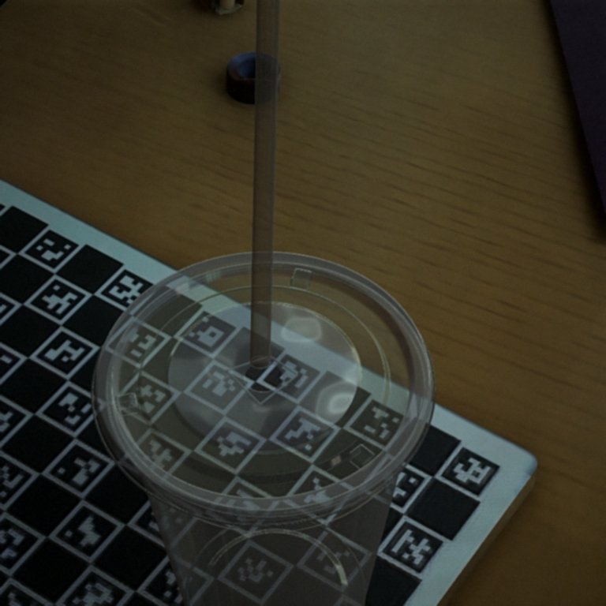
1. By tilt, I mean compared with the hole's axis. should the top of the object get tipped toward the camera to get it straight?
yes
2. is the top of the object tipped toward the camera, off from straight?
no
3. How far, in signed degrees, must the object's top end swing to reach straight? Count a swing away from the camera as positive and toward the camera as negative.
-12°
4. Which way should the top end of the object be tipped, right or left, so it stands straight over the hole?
It should be tipped left.
